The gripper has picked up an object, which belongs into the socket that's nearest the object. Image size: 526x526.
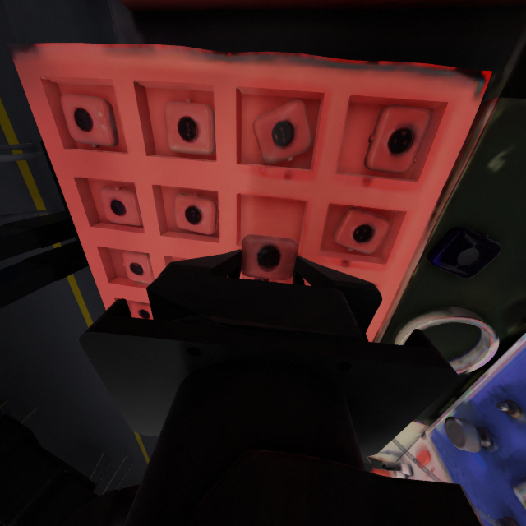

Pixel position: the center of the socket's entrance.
(269, 224)
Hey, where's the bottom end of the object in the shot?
(268, 255)
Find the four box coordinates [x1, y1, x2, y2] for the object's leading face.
[241, 232, 299, 276]
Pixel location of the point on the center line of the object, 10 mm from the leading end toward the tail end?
(268, 262)
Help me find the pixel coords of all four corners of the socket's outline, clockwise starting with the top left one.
(236, 192), (309, 200), (299, 253), (235, 245)
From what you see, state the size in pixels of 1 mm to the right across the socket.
1.1
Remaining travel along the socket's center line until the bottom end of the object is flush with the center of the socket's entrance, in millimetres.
Hard to tell from this far: about 33 to 52 mm. A closer look would help.
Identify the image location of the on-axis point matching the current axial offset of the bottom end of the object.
(264, 237)
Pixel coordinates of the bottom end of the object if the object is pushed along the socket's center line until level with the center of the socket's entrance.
(272, 240)
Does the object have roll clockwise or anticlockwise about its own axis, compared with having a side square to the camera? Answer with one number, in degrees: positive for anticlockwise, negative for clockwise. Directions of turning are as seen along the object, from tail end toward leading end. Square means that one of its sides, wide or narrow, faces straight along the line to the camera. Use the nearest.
-4
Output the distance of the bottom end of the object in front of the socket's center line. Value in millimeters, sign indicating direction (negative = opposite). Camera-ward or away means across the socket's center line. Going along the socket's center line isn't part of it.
-13.1
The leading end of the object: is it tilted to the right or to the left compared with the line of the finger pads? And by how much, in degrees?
0 degrees
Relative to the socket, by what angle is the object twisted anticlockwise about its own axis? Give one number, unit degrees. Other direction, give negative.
-1
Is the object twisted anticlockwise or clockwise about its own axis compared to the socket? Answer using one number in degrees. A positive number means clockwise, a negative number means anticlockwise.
1
